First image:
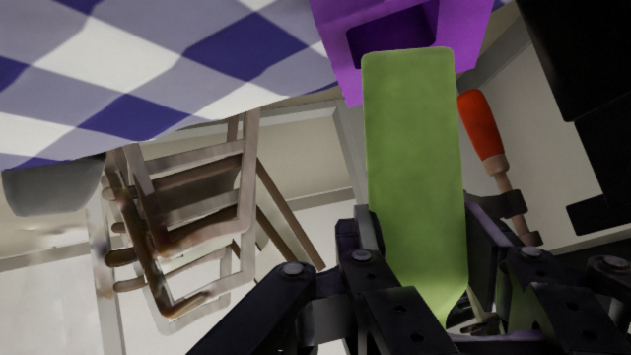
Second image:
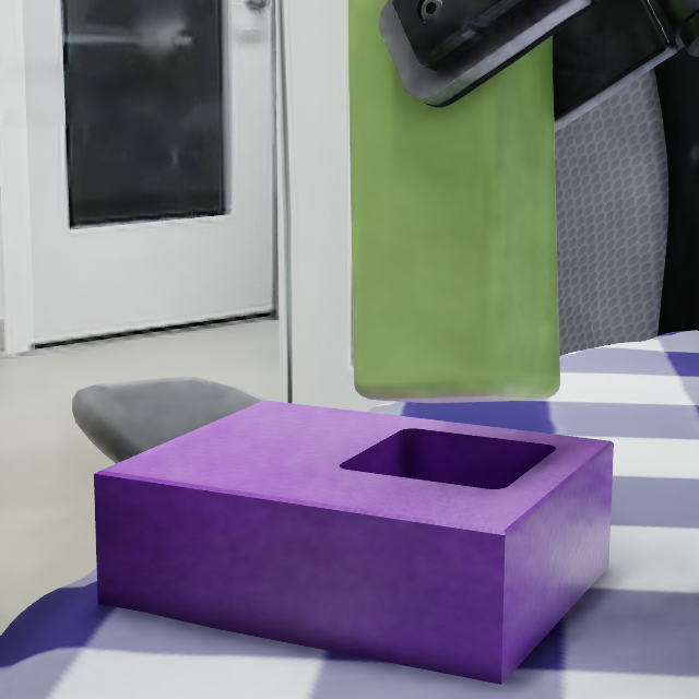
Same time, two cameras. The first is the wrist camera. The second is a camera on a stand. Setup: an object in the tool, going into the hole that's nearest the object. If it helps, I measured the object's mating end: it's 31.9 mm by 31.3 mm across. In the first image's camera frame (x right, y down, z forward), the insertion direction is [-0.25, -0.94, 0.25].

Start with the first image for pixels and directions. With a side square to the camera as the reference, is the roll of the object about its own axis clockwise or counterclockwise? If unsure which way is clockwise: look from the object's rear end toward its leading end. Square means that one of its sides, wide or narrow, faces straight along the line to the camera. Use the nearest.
clockwise
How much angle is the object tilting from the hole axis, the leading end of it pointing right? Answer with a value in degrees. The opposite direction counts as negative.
+14.4
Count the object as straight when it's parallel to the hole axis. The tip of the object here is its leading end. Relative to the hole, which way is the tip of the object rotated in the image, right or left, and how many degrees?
Right, 14.4 degrees
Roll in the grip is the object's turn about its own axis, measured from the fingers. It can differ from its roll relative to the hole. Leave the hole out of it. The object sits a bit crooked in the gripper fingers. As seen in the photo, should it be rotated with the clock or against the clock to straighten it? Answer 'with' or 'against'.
with
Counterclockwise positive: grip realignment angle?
-6.0°
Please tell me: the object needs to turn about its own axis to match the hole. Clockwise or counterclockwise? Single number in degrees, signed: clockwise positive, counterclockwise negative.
-3.9
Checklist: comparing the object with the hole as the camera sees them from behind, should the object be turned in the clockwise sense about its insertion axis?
No
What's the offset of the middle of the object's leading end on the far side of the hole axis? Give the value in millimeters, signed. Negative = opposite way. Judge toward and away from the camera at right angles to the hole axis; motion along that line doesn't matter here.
-1.8
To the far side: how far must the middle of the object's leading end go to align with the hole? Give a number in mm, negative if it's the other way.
+1.8
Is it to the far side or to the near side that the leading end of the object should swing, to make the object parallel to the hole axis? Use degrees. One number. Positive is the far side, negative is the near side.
+6.2
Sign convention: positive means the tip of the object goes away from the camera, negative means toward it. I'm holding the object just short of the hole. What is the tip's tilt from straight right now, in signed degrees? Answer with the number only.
-6.2
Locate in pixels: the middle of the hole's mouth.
(393, 37)
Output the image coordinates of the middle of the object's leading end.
(403, 61)
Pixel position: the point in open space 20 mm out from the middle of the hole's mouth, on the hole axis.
(408, 83)
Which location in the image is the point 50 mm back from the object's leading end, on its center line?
(411, 194)
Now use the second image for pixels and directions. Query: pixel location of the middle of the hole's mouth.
(450, 456)
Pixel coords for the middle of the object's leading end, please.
(459, 400)
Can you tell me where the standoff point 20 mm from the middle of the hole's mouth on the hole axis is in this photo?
(451, 356)
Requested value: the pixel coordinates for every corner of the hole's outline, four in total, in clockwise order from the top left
(333, 467), (405, 427), (560, 445), (502, 491)
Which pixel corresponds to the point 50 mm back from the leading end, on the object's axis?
(454, 145)
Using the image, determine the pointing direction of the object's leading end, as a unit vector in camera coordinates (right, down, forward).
[0.01, 1.00, -0.07]
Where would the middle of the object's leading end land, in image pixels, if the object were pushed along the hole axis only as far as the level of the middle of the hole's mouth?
(458, 458)
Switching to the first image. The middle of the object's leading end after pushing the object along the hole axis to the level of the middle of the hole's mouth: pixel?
(394, 34)
